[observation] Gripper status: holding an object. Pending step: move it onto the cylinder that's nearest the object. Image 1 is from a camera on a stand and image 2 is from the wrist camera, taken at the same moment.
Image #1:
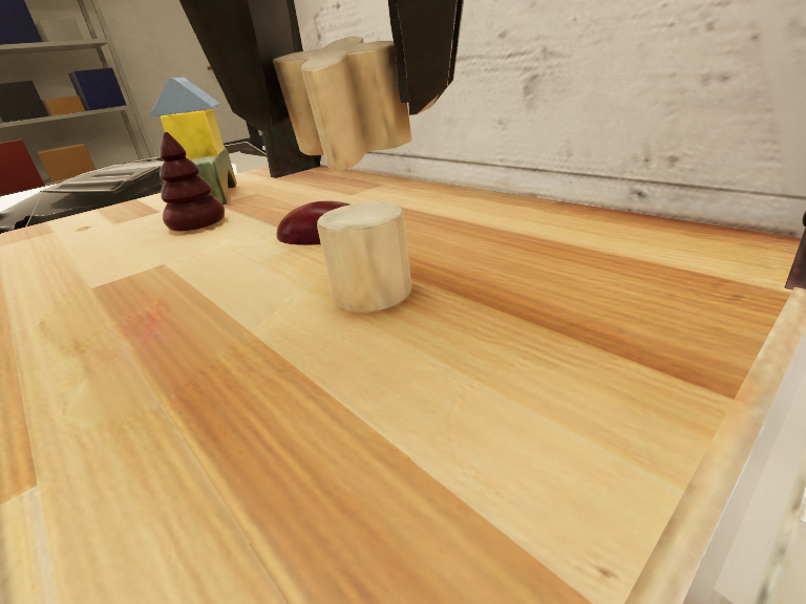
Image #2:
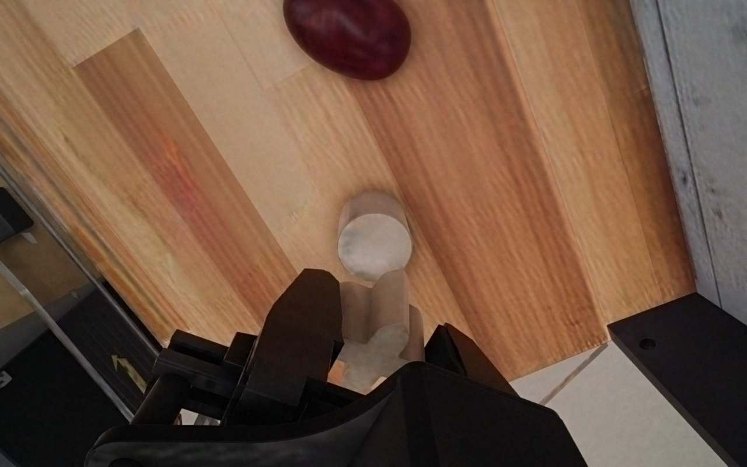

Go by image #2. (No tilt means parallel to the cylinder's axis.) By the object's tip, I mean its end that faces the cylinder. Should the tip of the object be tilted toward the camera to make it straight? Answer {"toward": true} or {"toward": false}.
{"toward": false}

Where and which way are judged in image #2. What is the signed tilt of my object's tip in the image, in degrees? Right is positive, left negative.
6°

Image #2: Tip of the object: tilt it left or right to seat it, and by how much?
Left by 6°

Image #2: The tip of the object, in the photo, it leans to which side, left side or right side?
right

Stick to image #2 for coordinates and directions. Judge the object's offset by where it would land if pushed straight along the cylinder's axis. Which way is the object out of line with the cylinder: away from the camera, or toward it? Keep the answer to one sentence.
It is out of line away from the camera.

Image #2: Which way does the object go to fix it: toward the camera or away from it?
Toward the camera, 9.9 mm.

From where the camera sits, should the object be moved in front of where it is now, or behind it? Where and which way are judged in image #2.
in front
